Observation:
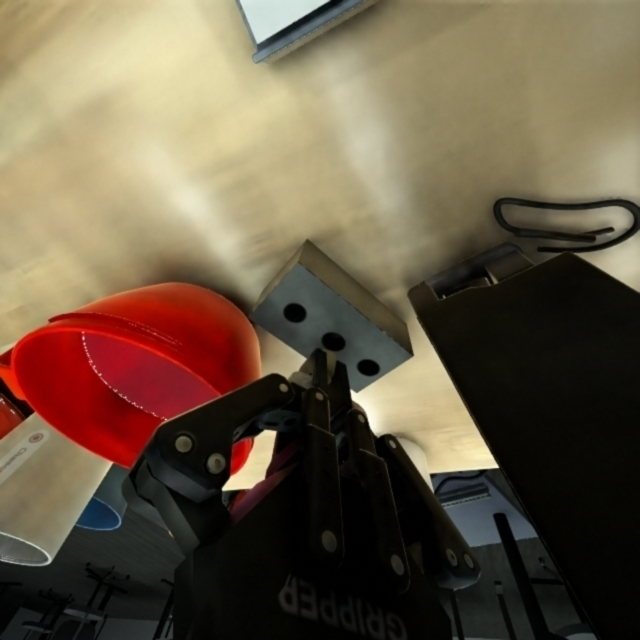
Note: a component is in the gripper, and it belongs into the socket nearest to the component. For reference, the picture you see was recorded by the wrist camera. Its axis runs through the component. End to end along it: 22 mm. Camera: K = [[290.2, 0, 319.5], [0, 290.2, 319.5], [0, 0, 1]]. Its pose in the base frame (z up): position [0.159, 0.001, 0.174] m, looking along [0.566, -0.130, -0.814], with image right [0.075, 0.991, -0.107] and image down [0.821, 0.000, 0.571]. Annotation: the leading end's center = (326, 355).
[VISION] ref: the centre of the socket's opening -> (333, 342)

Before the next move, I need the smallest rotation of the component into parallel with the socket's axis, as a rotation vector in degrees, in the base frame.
[-5, -7, 0]
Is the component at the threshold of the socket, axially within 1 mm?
No
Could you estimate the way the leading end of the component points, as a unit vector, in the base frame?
[-0.13, 0.09, -0.99]
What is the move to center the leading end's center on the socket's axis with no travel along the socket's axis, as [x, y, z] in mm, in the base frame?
[-5.9, 4.0, 0.0]
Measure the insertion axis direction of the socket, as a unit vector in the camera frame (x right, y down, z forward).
[0.11, -0.57, 0.81]
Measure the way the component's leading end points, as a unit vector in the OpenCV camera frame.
[0.19, -0.67, 0.72]
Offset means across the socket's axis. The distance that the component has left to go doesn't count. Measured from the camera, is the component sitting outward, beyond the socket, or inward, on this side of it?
Outward
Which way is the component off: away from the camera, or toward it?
away
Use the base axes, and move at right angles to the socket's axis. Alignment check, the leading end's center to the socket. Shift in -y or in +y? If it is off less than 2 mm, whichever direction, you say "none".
+y
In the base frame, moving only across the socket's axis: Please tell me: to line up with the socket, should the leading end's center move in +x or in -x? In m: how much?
-x, 0.0059 m
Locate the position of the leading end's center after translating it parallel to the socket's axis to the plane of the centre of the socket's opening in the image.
(327, 349)
